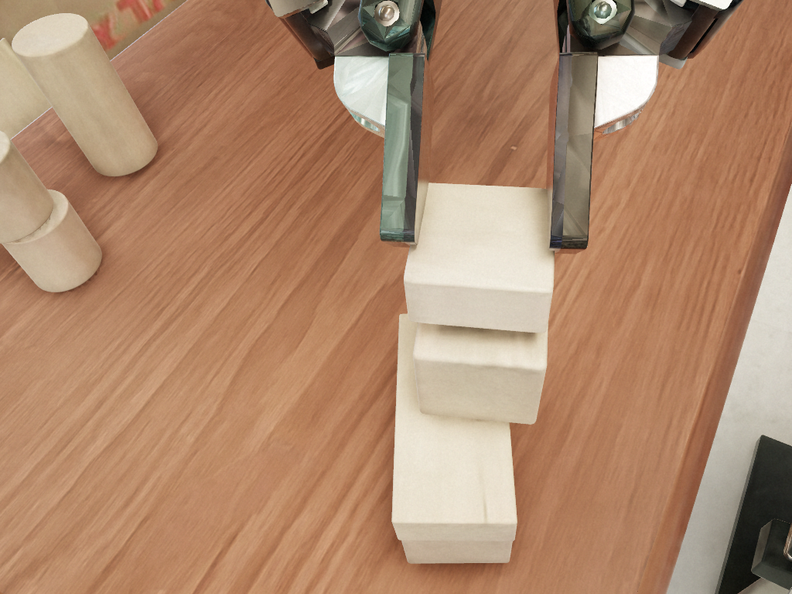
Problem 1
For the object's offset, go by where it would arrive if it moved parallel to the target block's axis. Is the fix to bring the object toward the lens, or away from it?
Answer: Toward the lens, 4 mm.

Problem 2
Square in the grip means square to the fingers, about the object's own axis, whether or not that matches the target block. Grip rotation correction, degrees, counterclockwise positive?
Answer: +2°

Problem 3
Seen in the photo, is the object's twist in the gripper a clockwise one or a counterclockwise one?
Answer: It's a clockwise twist.

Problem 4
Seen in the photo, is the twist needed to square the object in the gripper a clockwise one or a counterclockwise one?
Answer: It's a counterclockwise twist.
